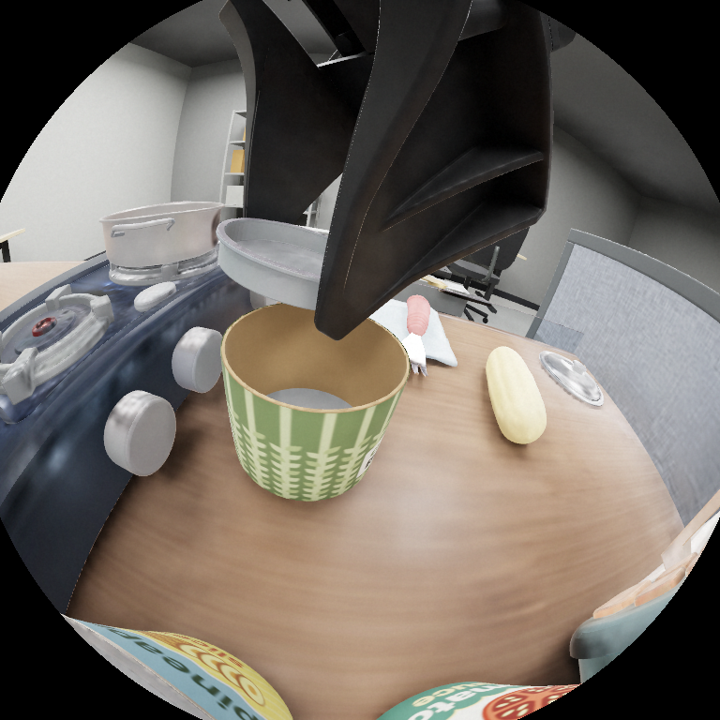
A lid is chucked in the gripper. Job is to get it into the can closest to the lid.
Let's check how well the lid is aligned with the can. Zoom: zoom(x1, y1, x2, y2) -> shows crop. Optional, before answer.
zoom(110, 120, 490, 500)
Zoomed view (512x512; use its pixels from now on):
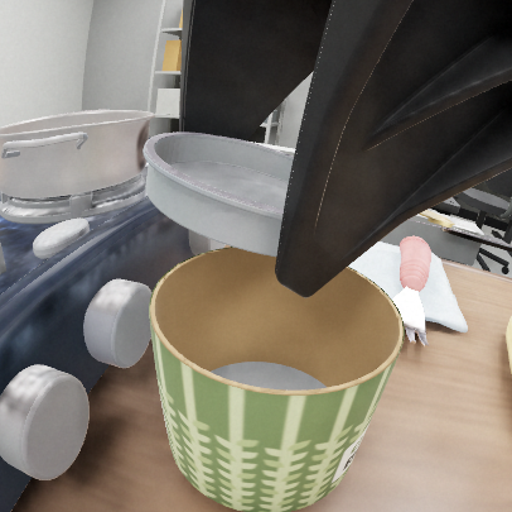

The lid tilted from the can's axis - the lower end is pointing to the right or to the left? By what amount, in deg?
Left, 11°

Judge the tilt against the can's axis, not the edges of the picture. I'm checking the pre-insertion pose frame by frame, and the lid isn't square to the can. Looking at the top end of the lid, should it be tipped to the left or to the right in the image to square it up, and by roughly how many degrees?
To the left, about 11°

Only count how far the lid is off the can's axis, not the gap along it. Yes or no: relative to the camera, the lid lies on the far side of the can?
Yes

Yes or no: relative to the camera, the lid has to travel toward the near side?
Yes

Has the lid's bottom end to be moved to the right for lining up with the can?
Yes

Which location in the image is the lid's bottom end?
(251, 203)

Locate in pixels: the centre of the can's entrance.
(279, 299)

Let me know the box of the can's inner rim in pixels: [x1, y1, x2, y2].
[156, 247, 398, 390]

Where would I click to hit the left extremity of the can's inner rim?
(159, 287)

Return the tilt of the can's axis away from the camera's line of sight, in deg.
58°

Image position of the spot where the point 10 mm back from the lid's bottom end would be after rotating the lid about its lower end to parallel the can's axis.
(255, 168)

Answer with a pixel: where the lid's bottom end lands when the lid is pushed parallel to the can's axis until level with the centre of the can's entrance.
(245, 256)

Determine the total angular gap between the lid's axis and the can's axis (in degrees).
11°
